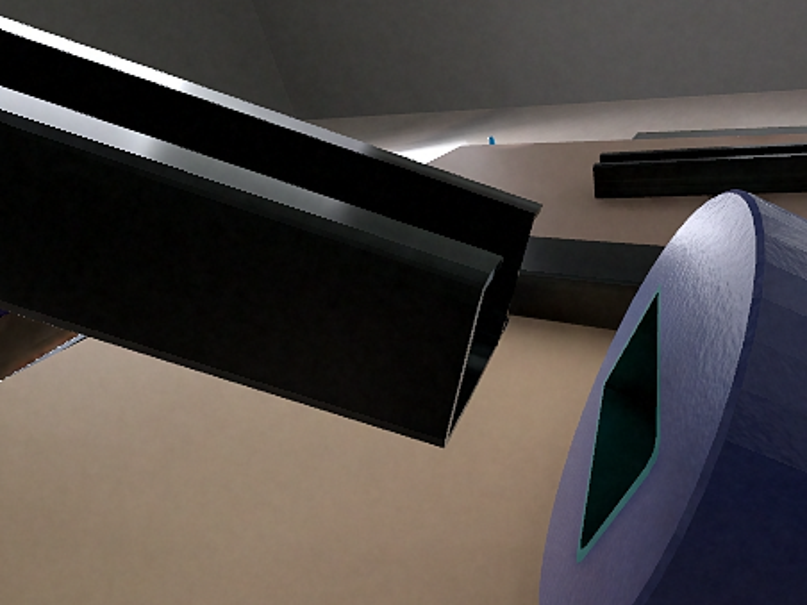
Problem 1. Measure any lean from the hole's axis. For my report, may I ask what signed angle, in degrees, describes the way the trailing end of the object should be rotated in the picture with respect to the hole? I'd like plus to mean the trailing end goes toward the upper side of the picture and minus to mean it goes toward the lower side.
+4°
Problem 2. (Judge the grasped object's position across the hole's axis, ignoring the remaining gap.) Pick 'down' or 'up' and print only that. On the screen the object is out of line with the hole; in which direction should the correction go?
down
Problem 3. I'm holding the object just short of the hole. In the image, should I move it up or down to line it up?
down
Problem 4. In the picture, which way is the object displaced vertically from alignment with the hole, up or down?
Up
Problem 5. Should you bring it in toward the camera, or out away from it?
Out away from it
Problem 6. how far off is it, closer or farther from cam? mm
closer, 8 mm
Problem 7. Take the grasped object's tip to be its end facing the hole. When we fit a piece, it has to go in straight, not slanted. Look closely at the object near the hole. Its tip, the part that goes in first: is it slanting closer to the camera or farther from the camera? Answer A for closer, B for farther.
A
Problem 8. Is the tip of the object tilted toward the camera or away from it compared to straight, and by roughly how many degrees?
Toward the camera, 2°
